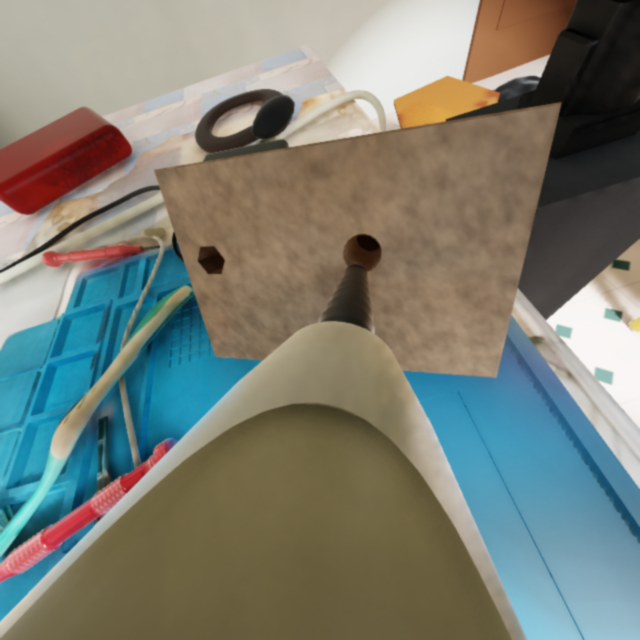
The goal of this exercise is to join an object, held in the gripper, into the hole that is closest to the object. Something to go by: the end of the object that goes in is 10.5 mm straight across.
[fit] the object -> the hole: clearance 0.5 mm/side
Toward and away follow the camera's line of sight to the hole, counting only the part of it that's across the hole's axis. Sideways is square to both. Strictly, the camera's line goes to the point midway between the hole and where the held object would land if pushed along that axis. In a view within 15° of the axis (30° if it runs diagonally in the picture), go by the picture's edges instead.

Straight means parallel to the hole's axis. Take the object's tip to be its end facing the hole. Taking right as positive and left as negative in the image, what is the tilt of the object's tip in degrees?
-4.8°

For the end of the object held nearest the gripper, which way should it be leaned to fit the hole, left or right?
left

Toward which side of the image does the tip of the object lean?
Left

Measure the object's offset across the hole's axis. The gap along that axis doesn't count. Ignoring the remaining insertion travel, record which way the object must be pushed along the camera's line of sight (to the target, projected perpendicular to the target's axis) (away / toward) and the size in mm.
Toward, 3.6 mm
